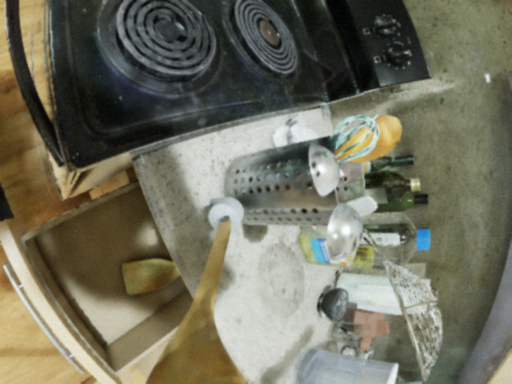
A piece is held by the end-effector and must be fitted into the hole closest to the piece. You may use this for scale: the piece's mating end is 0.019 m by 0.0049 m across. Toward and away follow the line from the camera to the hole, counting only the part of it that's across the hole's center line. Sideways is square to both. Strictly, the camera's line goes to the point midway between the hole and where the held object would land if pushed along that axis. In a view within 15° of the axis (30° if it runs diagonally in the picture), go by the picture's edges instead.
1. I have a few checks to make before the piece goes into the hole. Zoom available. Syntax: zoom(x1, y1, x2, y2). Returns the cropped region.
zoom(160, 180, 260, 280)
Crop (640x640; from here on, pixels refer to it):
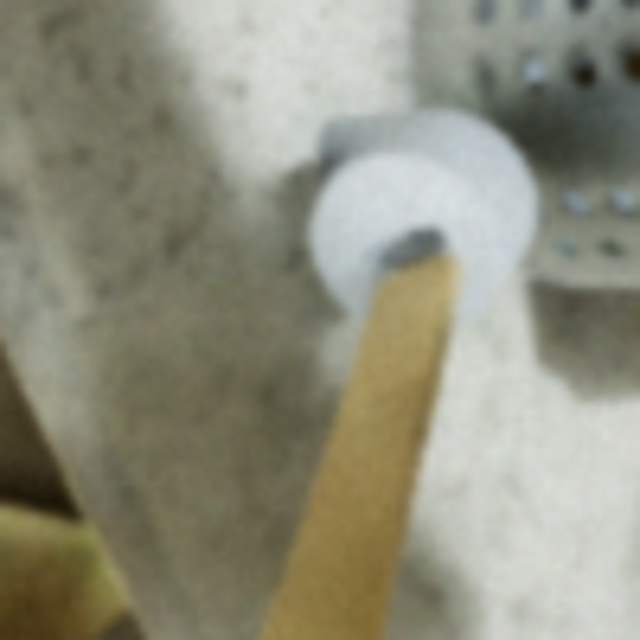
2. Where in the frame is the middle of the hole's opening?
[402, 248]
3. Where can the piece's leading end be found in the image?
[421, 269]
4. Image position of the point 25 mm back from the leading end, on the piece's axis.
[410, 311]
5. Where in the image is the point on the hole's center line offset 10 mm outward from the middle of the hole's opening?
[385, 268]
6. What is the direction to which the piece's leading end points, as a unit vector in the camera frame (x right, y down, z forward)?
[-0.04, -0.18, 0.98]
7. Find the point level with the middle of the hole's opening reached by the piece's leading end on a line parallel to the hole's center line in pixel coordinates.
[429, 260]
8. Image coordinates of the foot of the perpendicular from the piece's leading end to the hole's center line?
[394, 257]
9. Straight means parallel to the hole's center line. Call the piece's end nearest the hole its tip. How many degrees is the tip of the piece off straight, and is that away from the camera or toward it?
14°, away from the camera
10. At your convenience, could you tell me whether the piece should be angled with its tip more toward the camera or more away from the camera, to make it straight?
Toward
